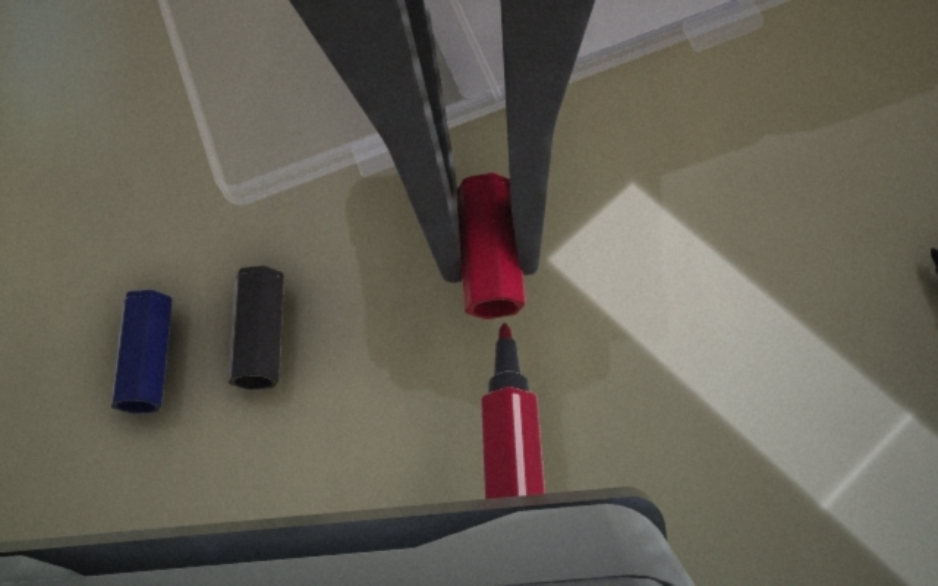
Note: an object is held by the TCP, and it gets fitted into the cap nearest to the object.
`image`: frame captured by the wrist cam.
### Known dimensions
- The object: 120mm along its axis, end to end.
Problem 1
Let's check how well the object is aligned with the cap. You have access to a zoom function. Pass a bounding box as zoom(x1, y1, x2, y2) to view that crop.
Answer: zoom(370, 250, 650, 530)
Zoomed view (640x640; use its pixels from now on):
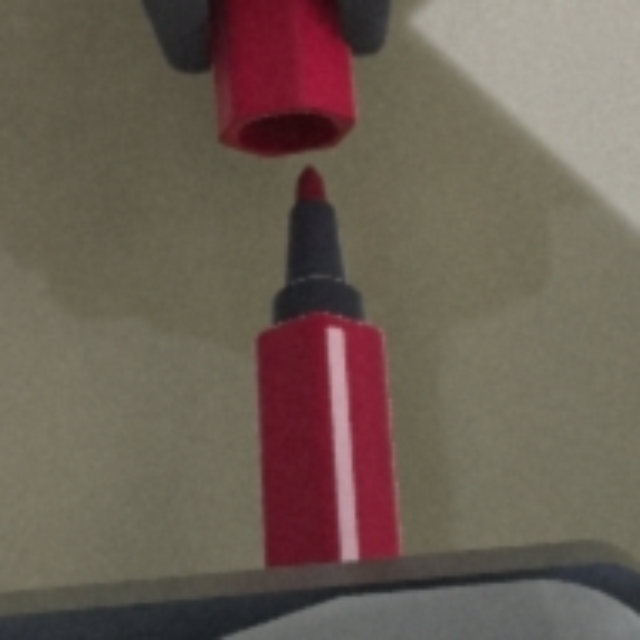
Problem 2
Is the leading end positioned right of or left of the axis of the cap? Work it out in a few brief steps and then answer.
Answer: Leading end at [309, 165], cap at [287, 133]
Gap along the axis ≈ 3.0 mm
Pushed straight in, it lands at [306, 131]
Its miss has a component of 18.7 px right
Scale that way ≈ 12.24 px/mm
Offset = 18.7 / 12.24 = 1.5 mm
Answer: Right
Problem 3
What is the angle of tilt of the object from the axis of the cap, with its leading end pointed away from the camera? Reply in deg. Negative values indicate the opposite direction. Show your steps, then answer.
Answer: If it were straight, the object would be seen about 69° from end-on
It's seen about 53° from end-on
Its tail end leans 69 - 53 = 16° toward the camera, so its leading end points away from the camera
Answer: 16
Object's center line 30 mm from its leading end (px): [329, 491]
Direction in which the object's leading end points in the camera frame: [-0.03, -0.79, 0.62]
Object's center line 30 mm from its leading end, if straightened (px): [340, 530]
